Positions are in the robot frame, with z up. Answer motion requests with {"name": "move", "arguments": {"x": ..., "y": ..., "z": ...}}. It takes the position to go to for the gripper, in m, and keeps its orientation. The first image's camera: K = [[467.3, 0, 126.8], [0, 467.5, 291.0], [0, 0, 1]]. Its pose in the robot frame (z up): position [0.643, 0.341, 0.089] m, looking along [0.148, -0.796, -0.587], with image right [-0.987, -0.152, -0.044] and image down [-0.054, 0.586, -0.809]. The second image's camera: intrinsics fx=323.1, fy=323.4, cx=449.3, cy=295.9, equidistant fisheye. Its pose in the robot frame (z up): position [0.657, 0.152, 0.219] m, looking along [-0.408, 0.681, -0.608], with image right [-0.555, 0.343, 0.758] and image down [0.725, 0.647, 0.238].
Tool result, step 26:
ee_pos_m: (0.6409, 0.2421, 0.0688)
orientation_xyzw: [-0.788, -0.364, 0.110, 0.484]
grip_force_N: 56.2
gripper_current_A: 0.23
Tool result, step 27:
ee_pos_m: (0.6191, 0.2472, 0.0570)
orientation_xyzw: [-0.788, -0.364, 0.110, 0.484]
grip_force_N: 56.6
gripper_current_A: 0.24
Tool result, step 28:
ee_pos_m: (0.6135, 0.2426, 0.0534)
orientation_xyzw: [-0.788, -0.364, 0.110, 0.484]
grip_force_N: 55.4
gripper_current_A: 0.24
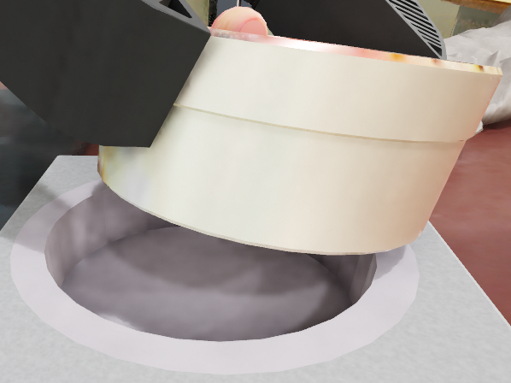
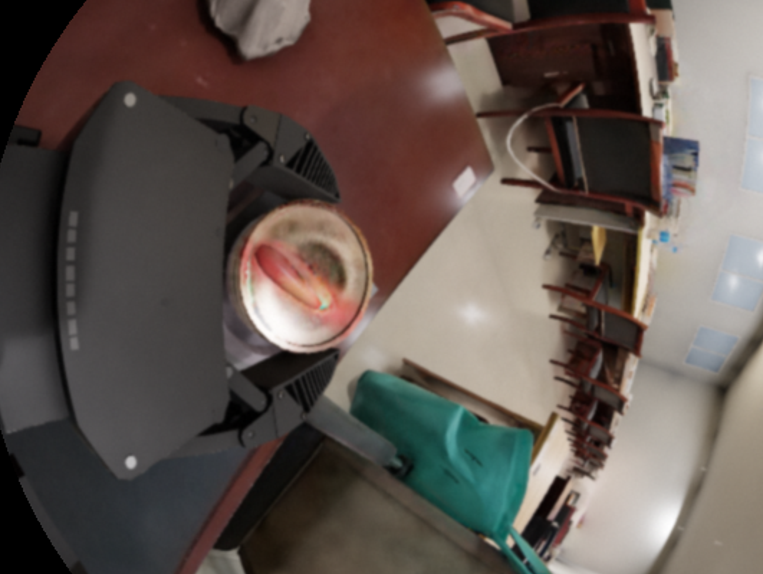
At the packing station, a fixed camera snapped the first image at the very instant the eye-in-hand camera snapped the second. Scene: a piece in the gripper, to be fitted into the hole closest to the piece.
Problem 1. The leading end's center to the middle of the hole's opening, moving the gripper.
{"name": "move", "arguments": {"x": 0.6246, "y": 0.2521, "z": 0.0445}}

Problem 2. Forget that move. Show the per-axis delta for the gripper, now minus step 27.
(-0.0056, -0.0046, -0.0036)

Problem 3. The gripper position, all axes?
(0.6135, 0.2426, 0.0534)
